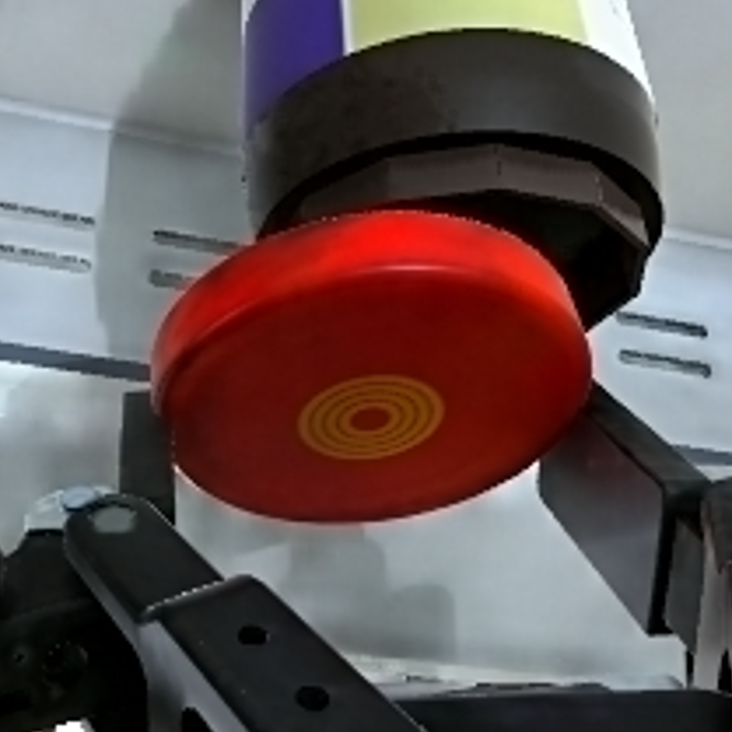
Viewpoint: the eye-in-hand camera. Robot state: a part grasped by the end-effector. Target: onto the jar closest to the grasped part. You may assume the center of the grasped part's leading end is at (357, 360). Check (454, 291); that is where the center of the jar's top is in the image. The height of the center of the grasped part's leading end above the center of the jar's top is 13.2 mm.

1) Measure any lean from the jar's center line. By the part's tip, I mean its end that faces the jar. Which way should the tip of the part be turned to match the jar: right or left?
Right
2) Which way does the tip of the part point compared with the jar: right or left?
Left
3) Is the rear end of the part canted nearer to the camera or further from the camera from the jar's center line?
Nearer
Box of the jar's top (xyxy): [276, 190, 648, 365]
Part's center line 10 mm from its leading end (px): (369, 413)
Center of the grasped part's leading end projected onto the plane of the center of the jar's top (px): (352, 285)
